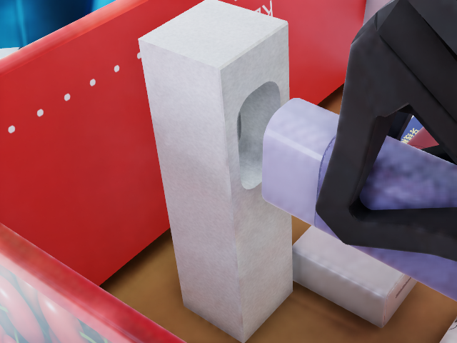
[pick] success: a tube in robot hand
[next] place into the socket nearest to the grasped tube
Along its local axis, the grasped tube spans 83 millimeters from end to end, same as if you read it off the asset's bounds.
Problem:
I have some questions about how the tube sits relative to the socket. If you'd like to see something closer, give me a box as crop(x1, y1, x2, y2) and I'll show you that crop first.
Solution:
crop(150, 0, 430, 280)
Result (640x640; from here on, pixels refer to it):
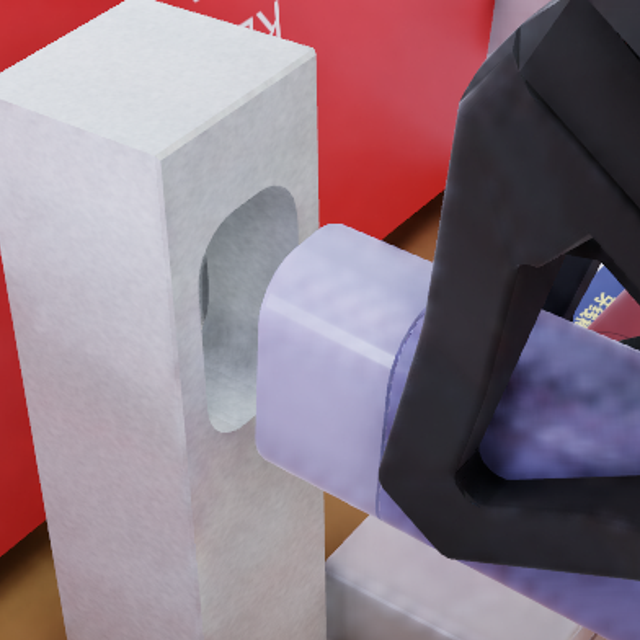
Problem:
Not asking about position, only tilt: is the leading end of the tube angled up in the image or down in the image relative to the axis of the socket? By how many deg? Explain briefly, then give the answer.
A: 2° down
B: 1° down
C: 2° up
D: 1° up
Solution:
Leading end at [298, 343]
30 mm back along its center line: [490, 434]
If it were straight, that would be at [489, 424]
The difference has a component of 9.2 px down in the image
At about 7.83 px/mm, that's 9.2 / 7.83 = 1.2 mm
Its rear end leans asin(1.2 / 30) = 2° that way, so its leading end points up in the image
Final answer: C
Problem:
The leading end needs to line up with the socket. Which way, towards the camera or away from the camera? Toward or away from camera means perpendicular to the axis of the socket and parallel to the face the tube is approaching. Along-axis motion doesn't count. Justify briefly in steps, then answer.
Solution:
Leading end at [298, 343], socket at [252, 312]
Gap along the axis ≈ 10.5 mm
Pushed straight in, it lands at [238, 317]
Its miss has a component of 11.1 px towards the camera
Scale that way ≈ 3.62 px/mm
Offset = 11.1 / 3.62 = 3.1 mm
Final answer: away
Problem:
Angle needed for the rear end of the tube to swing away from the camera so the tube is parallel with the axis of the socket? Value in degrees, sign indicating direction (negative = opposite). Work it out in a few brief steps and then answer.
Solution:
If it were straight, the tube would be seen about 61° from end-on
It's seen about 65° from end-on
Its rear end leans 65 - 61 = 4° away from the camera, so its leading end points towards the camera
Final answer: -4
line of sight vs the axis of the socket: 59°
